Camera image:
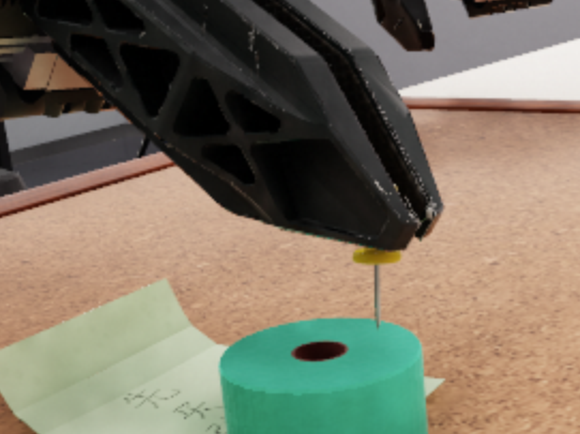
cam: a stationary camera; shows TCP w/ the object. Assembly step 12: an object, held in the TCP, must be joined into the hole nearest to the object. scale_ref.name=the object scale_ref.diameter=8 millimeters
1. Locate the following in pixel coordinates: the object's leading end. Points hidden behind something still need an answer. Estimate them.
[378, 329]
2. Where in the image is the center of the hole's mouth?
[319, 351]
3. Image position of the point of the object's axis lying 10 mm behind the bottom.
[377, 269]
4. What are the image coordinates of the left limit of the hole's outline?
[293, 353]
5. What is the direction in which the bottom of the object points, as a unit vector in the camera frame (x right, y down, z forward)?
[0.03, 0.98, 0.18]
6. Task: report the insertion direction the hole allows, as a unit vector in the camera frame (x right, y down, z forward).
[0.09, 0.94, 0.33]
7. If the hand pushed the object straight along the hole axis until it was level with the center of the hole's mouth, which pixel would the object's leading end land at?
[379, 349]
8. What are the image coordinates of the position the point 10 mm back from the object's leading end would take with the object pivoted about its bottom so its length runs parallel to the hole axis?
[373, 271]
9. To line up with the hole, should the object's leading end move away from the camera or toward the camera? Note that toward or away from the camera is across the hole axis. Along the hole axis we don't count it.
away
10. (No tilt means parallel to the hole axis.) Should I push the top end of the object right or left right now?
Left
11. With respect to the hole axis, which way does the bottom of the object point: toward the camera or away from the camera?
toward
